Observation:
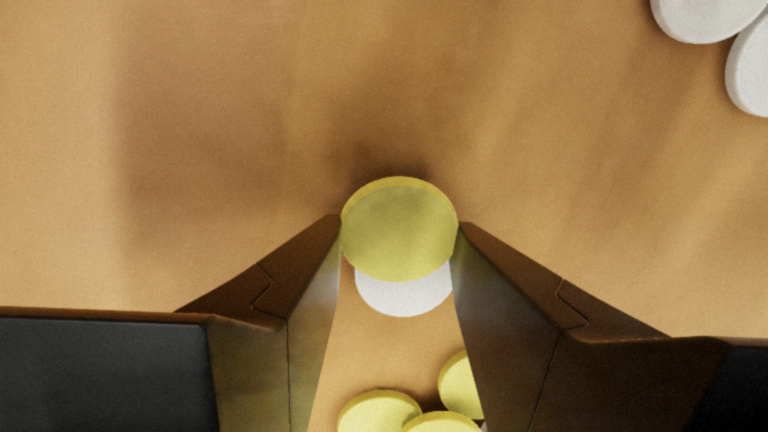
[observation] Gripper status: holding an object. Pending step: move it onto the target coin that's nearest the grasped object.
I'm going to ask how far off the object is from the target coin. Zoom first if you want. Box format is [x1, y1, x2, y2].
[240, 20, 600, 380]
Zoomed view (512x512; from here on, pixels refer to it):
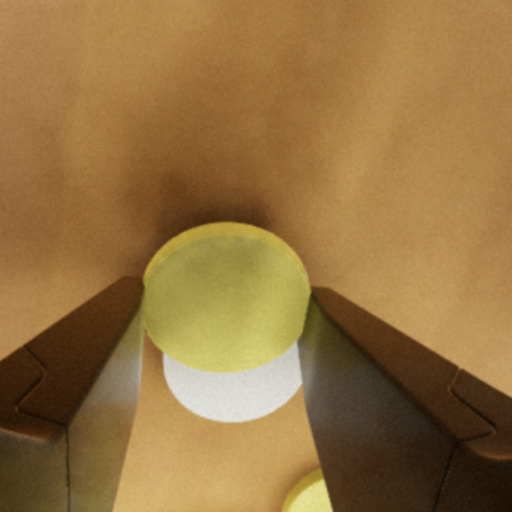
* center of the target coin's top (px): x=237, y=362
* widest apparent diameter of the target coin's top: 148 px
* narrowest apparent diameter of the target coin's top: 126 px
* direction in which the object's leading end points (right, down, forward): [-0.01, -0.53, 0.85]
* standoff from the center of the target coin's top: 7 mm
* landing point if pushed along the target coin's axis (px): x=220, y=278
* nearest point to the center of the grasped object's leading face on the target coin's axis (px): x=242, y=384
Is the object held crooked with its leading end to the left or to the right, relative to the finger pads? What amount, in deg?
1° right
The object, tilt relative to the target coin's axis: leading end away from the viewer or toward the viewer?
toward
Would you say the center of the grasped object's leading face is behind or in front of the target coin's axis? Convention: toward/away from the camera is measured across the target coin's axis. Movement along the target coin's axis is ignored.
in front
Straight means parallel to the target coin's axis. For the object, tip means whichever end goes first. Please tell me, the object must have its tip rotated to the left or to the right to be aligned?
To the left.
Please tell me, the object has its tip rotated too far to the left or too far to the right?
Too far to the right.
